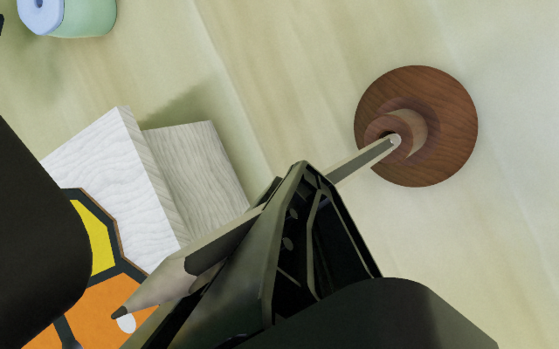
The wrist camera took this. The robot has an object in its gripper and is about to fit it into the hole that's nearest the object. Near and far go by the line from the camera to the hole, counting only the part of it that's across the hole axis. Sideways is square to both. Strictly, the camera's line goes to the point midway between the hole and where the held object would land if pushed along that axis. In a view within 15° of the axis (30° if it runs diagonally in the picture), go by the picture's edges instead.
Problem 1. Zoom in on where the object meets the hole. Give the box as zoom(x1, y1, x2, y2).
zoom(350, 90, 450, 190)
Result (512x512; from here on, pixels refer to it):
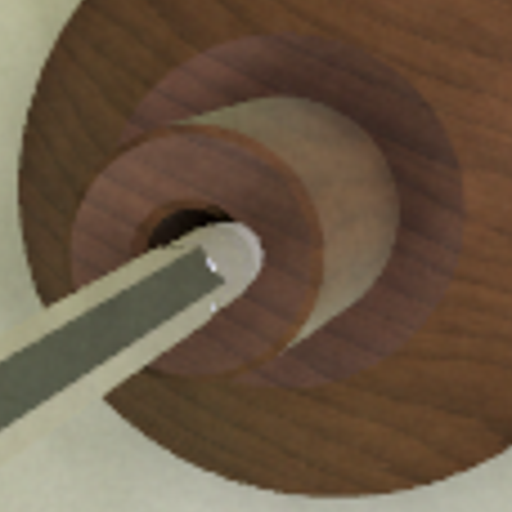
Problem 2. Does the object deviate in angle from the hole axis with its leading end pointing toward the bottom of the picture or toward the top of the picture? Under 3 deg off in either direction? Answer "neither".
neither
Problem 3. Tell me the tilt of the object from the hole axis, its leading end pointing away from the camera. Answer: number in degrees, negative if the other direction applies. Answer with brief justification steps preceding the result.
Leading end at (230, 254)
50 mm back along its center line: (89, 341)
If it were straight, that would be at (71, 334)
The difference has a component of 13.1 px nearer to the camera
At about 12.14 px/mm, that's 13.1 / 12.14 = 1.1 mm
Its tail end leans asin(1.1 / 50) = 1° that way, so its leading end points further from the camera
=> 1
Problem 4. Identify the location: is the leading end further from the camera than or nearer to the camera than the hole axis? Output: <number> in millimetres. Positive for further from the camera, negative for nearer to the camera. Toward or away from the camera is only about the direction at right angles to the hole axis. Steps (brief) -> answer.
Leading end at (230, 254), hole at (188, 256)
Gap along the axis ≈ 2.7 mm
Pushed straight in, it lands at (236, 251)
Its miss has a component of 45.5 px nearer to the camera
Scale that way ≈ 10.1 px/mm
Offset = 45.5 / 10.1 = 4.5 mm
=> -4.5
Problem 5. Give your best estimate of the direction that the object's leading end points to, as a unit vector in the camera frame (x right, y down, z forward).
[0.43, -0.20, 0.88]
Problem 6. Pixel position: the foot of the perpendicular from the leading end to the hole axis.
(181, 259)
